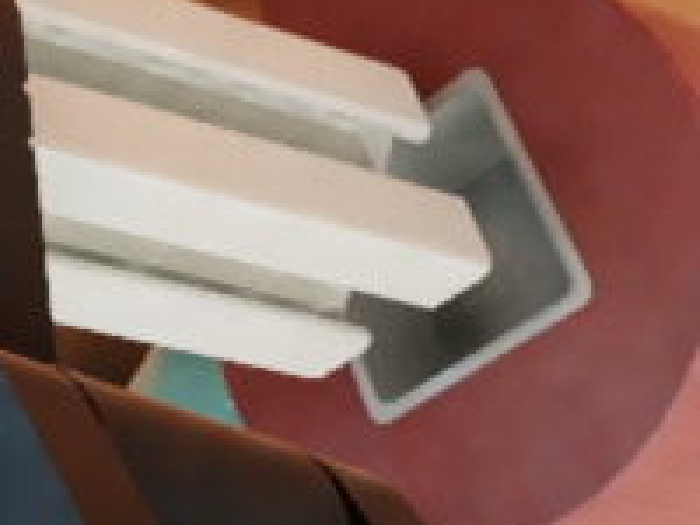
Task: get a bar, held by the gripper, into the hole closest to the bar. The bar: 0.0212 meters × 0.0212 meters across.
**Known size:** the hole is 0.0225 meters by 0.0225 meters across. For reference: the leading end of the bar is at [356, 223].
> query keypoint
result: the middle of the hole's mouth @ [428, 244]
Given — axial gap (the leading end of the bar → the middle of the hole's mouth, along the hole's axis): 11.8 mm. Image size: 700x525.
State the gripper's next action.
Shift the bar 2 mm away from the viewer. Then guide it straight in.
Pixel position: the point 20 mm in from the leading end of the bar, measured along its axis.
[191, 178]
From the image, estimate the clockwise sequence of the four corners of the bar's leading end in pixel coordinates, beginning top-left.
[237, 184], [402, 63], [496, 269], [310, 383]
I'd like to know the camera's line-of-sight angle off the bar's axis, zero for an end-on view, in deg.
42
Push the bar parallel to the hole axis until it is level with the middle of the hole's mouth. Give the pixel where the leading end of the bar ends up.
[446, 250]
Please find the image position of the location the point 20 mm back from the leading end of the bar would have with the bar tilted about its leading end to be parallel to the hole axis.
[190, 174]
